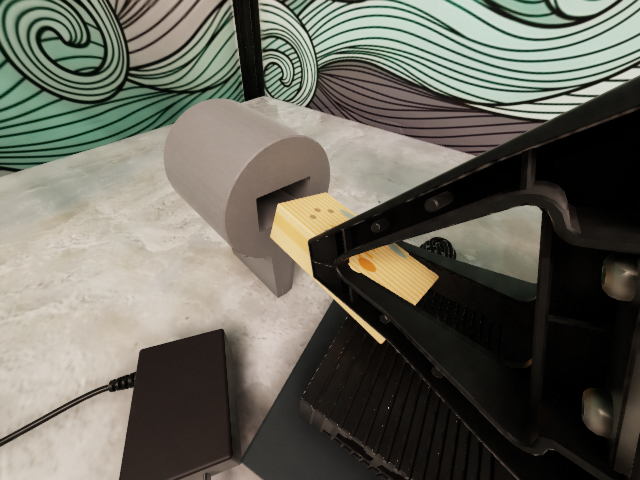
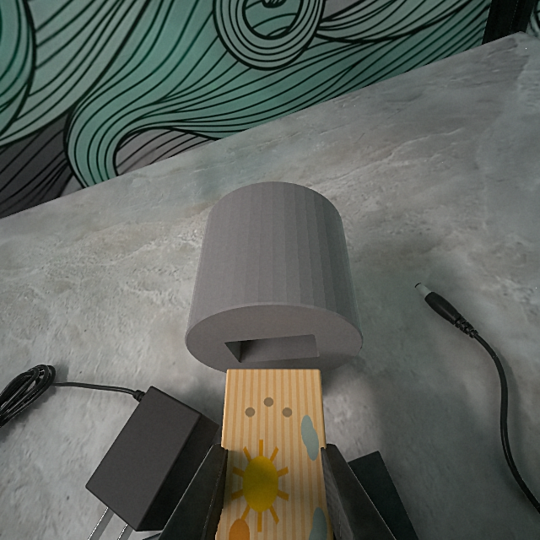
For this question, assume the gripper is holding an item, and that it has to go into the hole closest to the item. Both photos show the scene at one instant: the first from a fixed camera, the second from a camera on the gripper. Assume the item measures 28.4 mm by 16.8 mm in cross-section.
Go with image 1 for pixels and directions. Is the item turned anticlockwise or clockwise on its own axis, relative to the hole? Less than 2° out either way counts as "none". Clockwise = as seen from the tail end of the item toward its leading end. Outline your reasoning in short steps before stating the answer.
Across its leading end, its midline runs from (294, 228) to (303, 196)
Matched to the hole, that would run from (297, 227) to (300, 197)
So it's rolled about 12° clockwise
Answer: clockwise
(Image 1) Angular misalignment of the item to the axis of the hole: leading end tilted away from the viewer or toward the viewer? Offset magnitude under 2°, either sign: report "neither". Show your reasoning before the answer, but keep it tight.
If it were straight, the item would be seen about 55° from end-on
It's seen about 58° from end-on
Its tail end leans 58 - 55 = 3° away from the viewer, so its leading end points toward the viewer
Answer: toward
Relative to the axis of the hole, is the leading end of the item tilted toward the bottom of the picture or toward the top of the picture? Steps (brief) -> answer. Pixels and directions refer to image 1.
Leading end at (298, 213)
30 mm back along its center line: (350, 256)
If it were straight, that would be at (352, 251)
The difference has a component of 5.1 px toward the bottom of the picture
At about 2.63 px/mm, that's 5.1 / 2.63 = 1.9 mm
Its tail end leans asin(1.9 / 30) = 4° that way, so its leading end points toward the top of the picture
Answer: up
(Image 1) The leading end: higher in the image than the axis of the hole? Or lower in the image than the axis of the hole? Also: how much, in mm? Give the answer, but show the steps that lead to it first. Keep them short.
Leading end at (298, 213), hole at (285, 203)
Gap along the axis ≈ 9.0 mm
Pushed straight in, it lands at (285, 203)
Its miss has a component of 0.1 px toward the top of the picture
Scale that way ≈ 2.23 px/mm
Offset = 0.1 / 2.23 = 0.0 mm
Answer: 0.0 mm
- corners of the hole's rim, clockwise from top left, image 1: (255, 198), (310, 175), (308, 207), (259, 232)
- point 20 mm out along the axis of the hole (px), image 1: (316, 226)
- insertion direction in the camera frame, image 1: [-0.71, -0.53, 0.46]
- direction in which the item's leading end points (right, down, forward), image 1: [-0.69, -0.59, 0.41]
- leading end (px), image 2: (273, 375)
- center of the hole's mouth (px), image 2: (273, 349)
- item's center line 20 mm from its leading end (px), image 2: (273, 445)
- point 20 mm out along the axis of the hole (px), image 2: (273, 411)
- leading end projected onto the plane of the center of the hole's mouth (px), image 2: (273, 349)
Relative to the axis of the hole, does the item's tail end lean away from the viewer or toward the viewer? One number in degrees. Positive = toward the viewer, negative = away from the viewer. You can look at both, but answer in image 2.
-5
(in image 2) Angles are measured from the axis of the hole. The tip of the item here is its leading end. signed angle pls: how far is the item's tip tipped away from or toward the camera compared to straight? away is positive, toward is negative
-5°
